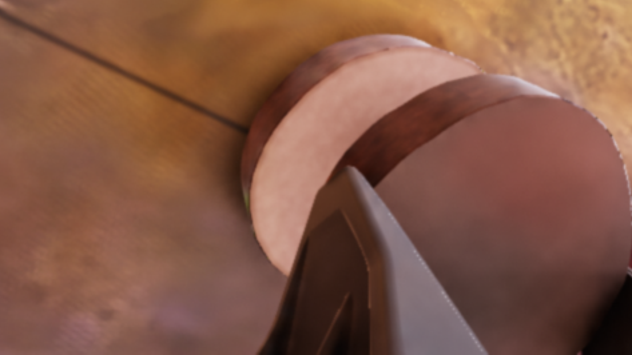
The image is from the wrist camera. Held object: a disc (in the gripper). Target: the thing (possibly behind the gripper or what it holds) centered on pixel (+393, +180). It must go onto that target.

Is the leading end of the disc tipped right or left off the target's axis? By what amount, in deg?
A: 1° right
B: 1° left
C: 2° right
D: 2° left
C
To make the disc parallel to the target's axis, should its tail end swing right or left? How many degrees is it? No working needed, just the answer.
Right, 2°
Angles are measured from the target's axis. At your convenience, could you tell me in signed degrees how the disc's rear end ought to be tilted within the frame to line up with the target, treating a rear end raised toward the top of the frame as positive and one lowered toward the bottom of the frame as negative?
+2°
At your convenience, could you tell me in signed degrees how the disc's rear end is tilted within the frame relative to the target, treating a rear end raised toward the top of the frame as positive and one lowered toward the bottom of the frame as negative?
-2°
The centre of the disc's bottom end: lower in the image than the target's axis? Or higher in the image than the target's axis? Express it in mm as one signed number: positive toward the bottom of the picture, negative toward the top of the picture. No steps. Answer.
+2.0
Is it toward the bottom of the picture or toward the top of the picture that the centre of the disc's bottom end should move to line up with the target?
Up
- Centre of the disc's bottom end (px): (456, 219)
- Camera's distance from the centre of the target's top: 16.1 cm
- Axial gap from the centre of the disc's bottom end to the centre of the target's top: 21.5 mm
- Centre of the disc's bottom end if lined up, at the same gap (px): (427, 216)
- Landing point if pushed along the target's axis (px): (419, 184)
